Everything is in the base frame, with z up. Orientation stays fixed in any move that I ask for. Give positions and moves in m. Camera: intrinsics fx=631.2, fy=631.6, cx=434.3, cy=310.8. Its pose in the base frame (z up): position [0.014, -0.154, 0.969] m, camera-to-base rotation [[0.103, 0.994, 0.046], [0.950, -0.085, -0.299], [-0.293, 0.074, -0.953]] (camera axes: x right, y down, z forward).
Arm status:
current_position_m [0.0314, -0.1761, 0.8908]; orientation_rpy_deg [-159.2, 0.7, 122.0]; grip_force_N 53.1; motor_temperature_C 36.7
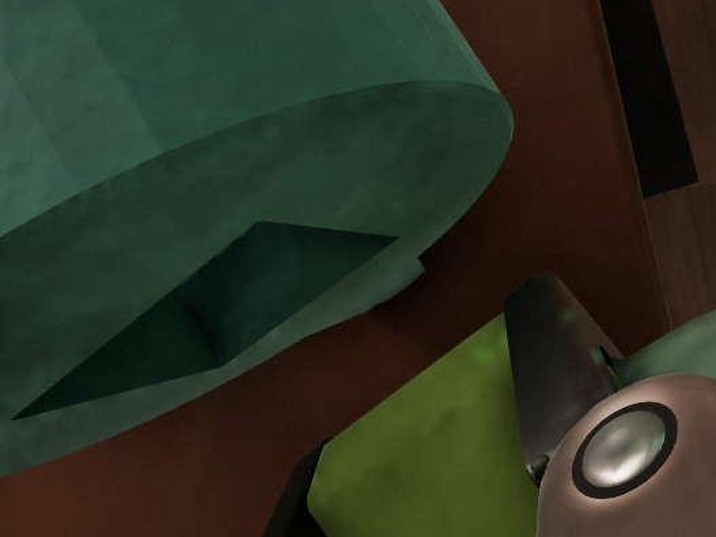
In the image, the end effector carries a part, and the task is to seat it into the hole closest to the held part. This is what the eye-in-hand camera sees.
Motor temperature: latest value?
36.7 C
